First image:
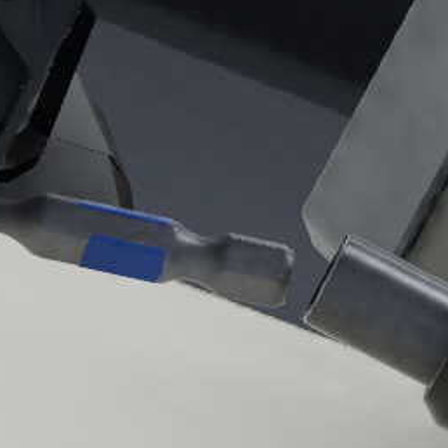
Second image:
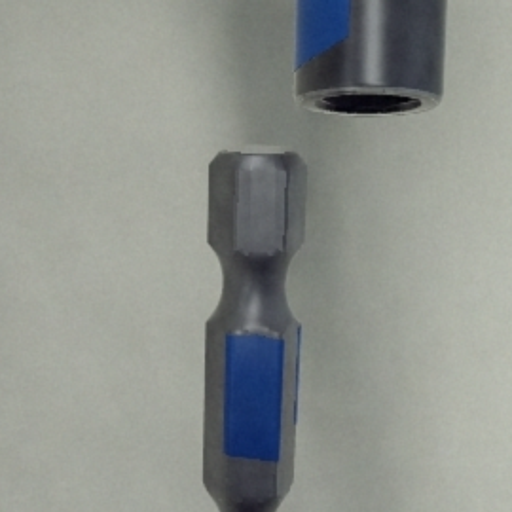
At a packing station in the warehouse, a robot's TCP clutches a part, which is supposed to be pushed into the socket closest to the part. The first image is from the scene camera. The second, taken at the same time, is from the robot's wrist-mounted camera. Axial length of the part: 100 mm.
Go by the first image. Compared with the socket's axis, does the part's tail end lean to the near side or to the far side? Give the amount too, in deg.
0 degrees
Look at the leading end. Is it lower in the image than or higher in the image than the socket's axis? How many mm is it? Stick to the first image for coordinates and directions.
lower, 1.8 mm
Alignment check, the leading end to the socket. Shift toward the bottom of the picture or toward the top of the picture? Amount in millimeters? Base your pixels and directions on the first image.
up, 1.8 mm
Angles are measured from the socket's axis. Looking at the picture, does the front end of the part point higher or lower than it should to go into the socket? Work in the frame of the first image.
higher
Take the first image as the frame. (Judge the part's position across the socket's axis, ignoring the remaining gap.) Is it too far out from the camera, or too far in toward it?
Too far out from the camera, 7.5 mm.
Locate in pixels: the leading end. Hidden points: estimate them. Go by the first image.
[289, 278]
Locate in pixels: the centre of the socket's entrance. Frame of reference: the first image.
[325, 277]
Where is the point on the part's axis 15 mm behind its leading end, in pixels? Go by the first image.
[145, 247]
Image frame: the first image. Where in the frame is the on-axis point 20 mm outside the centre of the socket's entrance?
[148, 185]
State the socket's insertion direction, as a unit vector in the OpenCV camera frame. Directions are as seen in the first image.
[0.88, 0.46, 0.10]
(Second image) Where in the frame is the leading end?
[258, 149]
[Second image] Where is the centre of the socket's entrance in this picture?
[367, 104]
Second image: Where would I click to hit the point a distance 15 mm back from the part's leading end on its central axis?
[252, 352]
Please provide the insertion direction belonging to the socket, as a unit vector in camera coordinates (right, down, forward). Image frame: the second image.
[0.03, -1.00, -0.08]
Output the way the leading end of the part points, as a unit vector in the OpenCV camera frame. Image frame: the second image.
[0.01, -0.94, -0.34]
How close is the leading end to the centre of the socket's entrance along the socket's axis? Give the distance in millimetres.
2.9 mm
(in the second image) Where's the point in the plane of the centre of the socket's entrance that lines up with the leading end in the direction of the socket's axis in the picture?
[259, 107]
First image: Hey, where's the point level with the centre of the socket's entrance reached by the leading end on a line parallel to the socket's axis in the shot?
[314, 292]
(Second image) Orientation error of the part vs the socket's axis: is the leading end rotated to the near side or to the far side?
near side
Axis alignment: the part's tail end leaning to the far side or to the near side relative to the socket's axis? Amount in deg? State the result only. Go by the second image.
far side, 15 degrees
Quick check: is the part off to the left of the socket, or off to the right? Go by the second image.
It's off to the left.
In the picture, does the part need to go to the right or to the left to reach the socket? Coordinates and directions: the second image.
It needs to go to the right.
